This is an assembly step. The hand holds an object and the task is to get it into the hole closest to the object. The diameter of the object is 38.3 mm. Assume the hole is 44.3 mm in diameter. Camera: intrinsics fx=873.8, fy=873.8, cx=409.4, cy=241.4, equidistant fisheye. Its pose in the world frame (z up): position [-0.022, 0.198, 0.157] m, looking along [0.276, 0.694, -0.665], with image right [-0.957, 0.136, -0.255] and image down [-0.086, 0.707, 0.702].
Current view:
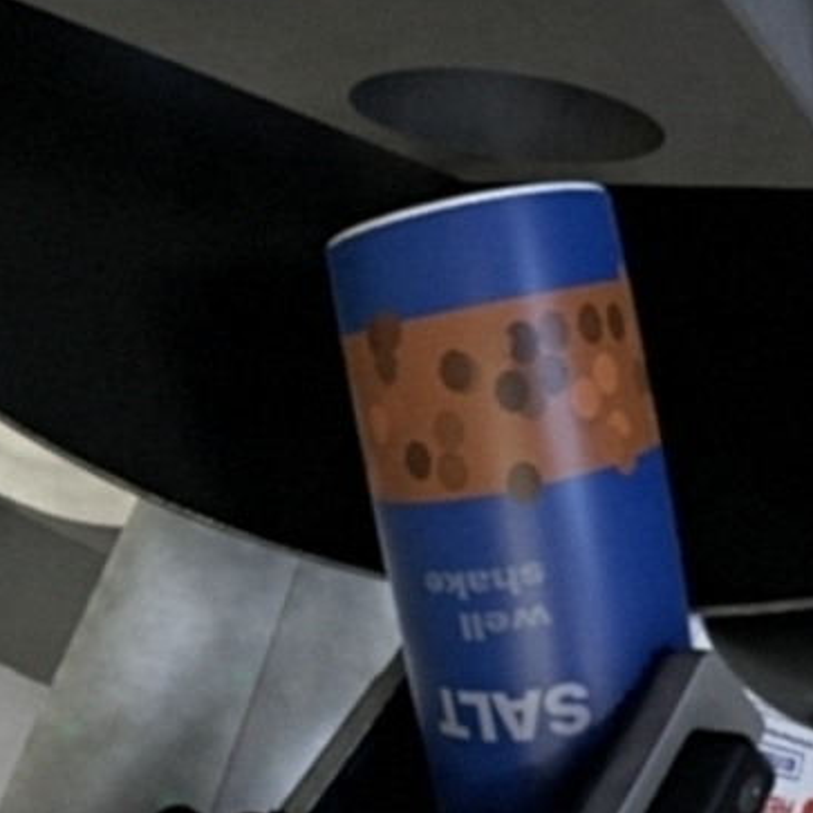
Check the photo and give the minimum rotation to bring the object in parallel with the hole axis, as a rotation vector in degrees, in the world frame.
[4, 15, -12]

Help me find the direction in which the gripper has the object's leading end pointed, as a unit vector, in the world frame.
[0.30, -0.62, -0.73]

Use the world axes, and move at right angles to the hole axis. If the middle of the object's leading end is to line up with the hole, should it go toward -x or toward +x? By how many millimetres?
3 mm -x

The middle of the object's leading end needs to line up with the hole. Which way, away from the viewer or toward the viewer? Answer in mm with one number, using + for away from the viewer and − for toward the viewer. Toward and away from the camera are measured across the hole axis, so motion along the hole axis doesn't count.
3

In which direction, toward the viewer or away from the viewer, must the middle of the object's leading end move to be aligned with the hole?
Away

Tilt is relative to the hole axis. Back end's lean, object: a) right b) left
a

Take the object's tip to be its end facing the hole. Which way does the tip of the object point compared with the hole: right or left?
Left

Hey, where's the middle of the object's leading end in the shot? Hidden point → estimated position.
(466, 219)

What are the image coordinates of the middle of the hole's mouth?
(505, 122)

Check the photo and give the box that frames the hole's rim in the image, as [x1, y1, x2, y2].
[348, 67, 665, 163]

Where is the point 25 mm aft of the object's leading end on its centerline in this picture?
(503, 404)

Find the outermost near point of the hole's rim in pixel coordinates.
(515, 72)

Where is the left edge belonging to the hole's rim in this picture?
(349, 101)

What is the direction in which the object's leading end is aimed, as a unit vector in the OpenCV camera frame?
[-0.19, -0.97, 0.14]

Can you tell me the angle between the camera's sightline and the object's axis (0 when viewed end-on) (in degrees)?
81

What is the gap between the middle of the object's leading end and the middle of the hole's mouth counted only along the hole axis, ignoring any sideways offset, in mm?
15

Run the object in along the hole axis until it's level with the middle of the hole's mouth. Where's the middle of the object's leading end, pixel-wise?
(482, 114)

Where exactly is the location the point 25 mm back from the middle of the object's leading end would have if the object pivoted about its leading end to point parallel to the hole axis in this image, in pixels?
(438, 406)

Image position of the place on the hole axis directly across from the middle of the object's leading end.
(491, 225)
